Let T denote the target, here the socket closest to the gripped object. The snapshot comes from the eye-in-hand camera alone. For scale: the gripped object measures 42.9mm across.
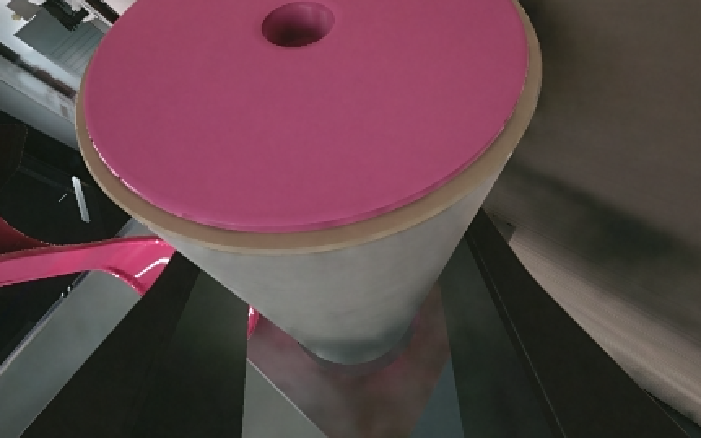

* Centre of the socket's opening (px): (349, 293)
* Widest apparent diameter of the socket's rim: 155 px
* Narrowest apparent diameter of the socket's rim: 136 px
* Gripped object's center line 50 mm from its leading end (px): (335, 221)
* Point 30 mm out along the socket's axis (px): (341, 304)
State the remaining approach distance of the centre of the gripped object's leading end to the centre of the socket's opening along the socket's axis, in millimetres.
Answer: Unclear from nearly end-on: probably 0 to 13 mm. A look from the side would settle it.
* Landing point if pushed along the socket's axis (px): (348, 280)
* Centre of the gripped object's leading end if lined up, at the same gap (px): (348, 295)
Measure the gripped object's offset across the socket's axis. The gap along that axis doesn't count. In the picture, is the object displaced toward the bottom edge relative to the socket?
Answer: No
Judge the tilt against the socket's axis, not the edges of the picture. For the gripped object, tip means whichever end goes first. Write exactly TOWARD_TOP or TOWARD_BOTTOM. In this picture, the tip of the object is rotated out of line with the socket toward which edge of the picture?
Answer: TOWARD_BOTTOM
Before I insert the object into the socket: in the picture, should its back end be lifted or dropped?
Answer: Dropped
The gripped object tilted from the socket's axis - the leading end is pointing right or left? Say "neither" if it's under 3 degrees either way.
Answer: neither
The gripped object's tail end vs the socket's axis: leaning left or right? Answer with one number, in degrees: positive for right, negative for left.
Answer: 2
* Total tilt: 17 degrees
